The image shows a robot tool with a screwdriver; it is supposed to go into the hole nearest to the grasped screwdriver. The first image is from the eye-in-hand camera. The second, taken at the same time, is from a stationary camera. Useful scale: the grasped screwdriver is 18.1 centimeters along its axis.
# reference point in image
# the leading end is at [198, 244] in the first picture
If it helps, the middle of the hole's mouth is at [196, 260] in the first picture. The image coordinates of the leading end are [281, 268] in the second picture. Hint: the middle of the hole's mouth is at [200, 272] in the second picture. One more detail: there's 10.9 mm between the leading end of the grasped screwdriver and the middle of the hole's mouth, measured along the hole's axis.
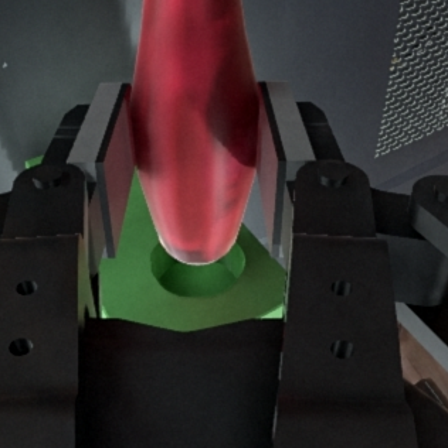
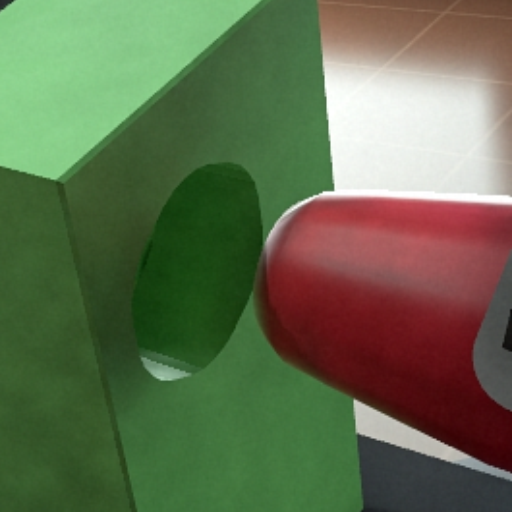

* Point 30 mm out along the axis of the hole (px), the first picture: [194, 187]
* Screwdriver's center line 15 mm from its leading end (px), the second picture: [401, 299]
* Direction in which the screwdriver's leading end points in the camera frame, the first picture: [0.03, 0.82, 0.57]
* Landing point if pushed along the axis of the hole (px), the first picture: [198, 268]
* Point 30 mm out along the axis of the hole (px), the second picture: [432, 339]
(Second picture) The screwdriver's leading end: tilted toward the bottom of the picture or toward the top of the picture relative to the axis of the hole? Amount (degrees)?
1° down
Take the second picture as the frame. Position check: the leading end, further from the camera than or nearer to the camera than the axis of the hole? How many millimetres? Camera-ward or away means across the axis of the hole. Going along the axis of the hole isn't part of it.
1 mm nearer
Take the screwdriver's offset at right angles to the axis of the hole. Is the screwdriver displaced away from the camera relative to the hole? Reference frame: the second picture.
No
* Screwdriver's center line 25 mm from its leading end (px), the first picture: [196, 180]
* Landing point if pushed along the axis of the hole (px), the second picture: [202, 247]
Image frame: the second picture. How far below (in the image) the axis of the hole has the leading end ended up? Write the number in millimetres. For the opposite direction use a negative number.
-3
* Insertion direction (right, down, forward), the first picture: [0.03, 0.83, 0.56]
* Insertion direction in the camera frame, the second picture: [-0.70, -0.26, 0.66]
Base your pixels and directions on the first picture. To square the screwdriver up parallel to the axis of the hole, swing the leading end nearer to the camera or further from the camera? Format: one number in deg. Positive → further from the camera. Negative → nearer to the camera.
-1
